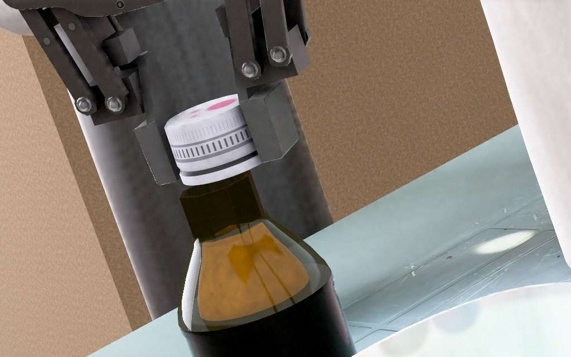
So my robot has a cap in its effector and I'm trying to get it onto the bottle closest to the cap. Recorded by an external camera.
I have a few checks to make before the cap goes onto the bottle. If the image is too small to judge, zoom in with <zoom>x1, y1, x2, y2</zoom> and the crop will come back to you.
<zoom>120, 40, 320, 240</zoom>
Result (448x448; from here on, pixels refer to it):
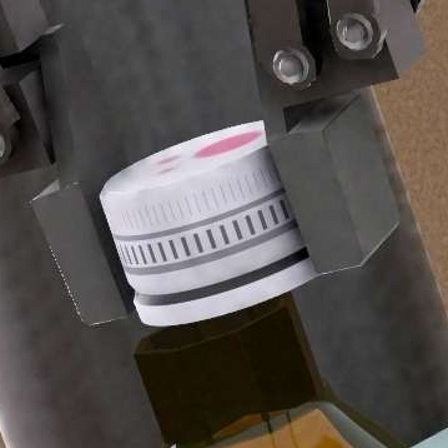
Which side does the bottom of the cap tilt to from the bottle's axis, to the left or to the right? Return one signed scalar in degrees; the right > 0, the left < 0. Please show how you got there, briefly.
Bottom at (242, 283)
10 mm back along its center line: (218, 214)
If it were straight, that would be at (218, 213)
The difference has a component of 0.1 px to the right
At about 7.48 px/mm, that's 0.1 / 7.48 = 0.0 mm
Its tail end leans asin(0.0 / 10) = 0° that way
Final answer: 0
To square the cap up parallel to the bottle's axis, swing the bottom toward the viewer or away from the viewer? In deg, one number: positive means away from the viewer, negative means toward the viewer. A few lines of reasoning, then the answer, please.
If it were straight, the cap would be seen about 80° from end-on
It's seen about 78° from end-on
Its tail end leans 80 - 78 = 2° toward the viewer, so its bottom points away from the viewer
Final answer: -2
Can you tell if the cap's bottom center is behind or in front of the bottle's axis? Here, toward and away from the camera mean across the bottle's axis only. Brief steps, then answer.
Bottom at (242, 283), bottle at (212, 323)
Gap along the axis ≈ 5.0 mm
Pushed straight on, it lands at (254, 317)
Its miss has a component of 9.2 px toward the viewer
Scale that way ≈ 1.41 px/mm
Offset = 9.2 / 1.41 = 6.5 mm
Final answer: In front
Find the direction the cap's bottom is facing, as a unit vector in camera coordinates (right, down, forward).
[0.31, 0.92, 0.23]
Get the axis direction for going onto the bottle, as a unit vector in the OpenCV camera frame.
[0.32, 0.93, 0.20]
